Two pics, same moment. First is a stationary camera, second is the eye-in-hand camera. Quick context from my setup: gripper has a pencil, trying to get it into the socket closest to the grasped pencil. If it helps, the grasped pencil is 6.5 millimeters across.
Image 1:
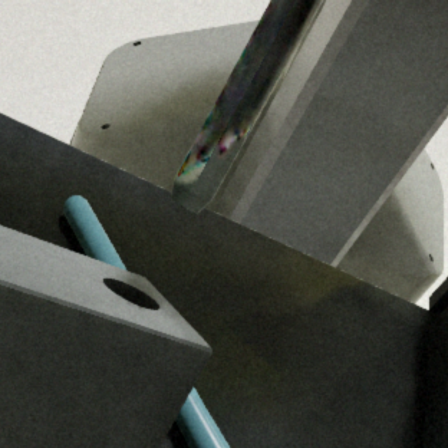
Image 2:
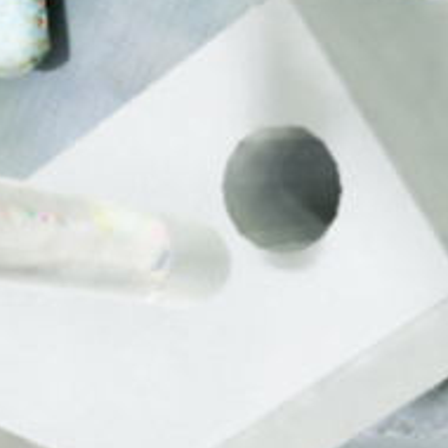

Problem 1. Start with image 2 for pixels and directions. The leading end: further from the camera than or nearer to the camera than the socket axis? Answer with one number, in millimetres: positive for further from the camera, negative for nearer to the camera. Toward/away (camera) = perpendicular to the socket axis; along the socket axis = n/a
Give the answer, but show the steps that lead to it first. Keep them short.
Image 2: leading end at (203, 265), socket at (281, 188)
Image 1: leading end at (183, 207), socket at (131, 293)
Let g be the gap along the axis, d the offset away from image 2's camera, and s the offset downward in image 2
s ≈ 5.1 mm
In image 2 it looks 6.1 mm out along the axis: 0.41 g + 0.91 d - 0.03 s = 6.1
In image 1 it looks 15.1 mm out along the axis: 0.97 g - 0.02 d - 0.23 s = 15.1
Solving: g = 16.8 mm, d = -0.7 mm
=> -0.7
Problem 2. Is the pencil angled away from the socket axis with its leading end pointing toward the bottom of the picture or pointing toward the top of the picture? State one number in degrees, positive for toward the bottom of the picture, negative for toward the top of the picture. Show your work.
Leading end at (203, 265)
20 mm back along its center line: (77, 243)
If it were straight, that would be at (69, 285)
The difference has a component of 40.7 px toward the top of the picture
At about 15.28 px/mm, that's 40.7 / 15.28 = 2.7 mm
Its tail end leans asin(2.7 / 20) = 8° that way, so its leading end points toward the bottom of the picture
=> 8
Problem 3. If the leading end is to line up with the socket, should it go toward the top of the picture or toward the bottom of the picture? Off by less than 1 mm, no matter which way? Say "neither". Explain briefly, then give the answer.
Leading end at (203, 265), socket at (281, 188)
Gap along the axis ≈ 16.7 mm
Pushed straight in, it lands at (296, 251)
Its miss has a component of 64.2 px toward the bottom of the picture
Scale that way ≈ 12.53 px/mm
Offset = 64.2 / 12.53 = 5.1 mm
=> Up
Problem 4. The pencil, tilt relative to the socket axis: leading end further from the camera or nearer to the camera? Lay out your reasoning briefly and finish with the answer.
Leading end at (203, 265)
20 mm back along its center line: (77, 243)
If it were straight, that would be at (69, 285)
The difference has a component of 11.6 px nearer to the camera
At about 13.27 px/mm, that's 11.6 / 13.27 = 0.9 mm
Its tail end leans asin(0.9 / 20) = 3° that way, so its leading end points further from the camera
=> Further
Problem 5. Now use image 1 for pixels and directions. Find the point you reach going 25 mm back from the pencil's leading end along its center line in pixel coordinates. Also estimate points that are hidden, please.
(269, 50)
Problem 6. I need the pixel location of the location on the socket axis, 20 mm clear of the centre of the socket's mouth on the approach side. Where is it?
(188, 180)
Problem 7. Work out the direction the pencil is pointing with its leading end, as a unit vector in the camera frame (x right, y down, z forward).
[-0.47, 0.85, 0.23]
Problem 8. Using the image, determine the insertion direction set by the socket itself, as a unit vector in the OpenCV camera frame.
[-0.43, 0.83, 0.36]
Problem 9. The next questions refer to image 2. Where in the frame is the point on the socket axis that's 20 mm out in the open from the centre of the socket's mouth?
(167, 198)
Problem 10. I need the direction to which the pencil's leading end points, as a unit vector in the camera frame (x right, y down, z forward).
[0.46, 0.10, 0.88]
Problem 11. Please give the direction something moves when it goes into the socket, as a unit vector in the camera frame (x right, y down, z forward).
[0.49, -0.04, 0.87]
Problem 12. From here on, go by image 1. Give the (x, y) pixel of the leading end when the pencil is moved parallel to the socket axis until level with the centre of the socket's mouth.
(134, 303)
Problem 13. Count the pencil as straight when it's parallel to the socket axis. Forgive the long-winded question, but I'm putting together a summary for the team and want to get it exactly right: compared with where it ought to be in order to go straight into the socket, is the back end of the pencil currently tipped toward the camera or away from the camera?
Away
